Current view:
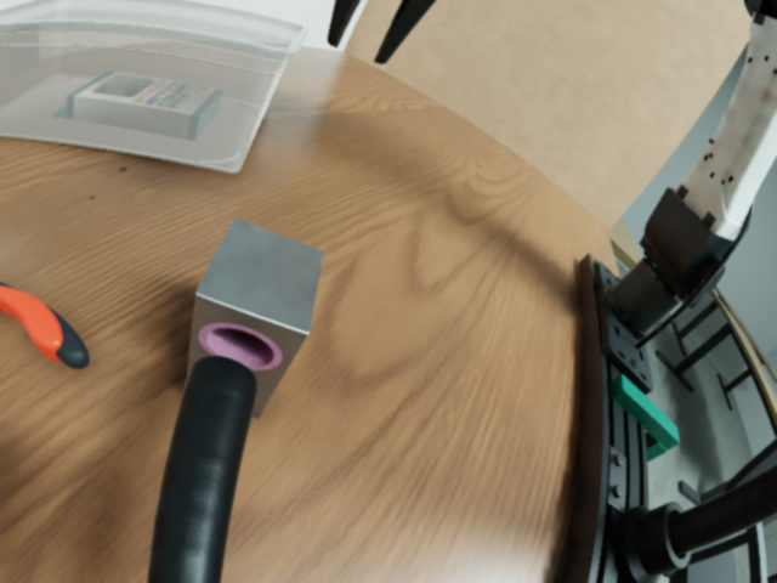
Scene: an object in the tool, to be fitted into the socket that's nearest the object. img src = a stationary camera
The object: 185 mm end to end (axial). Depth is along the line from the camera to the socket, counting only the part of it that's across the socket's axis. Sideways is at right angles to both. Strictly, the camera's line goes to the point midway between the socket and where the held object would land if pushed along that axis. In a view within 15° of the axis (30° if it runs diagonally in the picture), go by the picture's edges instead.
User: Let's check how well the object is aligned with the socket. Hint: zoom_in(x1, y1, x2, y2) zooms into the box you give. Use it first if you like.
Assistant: zoom_in(10, 133, 460, 583)
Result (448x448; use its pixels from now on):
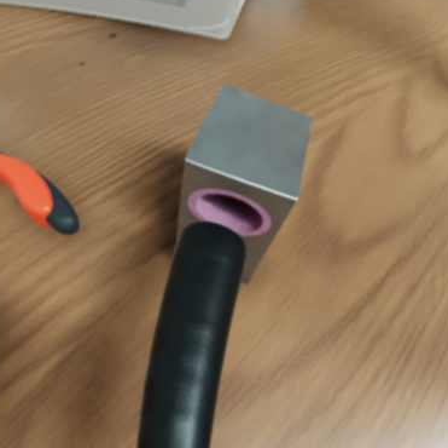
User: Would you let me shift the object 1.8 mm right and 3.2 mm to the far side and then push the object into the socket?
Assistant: Yes. It's already straight, so go ahead.
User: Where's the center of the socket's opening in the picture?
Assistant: (228, 214)
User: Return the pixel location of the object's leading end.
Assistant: (216, 233)
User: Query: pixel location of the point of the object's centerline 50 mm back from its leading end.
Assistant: (176, 416)
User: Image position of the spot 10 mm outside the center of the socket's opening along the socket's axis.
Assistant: (220, 242)
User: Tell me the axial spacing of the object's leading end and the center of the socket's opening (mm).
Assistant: 9.1 mm
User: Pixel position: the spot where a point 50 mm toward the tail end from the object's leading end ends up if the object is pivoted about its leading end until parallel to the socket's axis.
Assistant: (177, 416)
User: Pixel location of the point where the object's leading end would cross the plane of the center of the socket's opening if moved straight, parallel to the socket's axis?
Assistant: (224, 206)
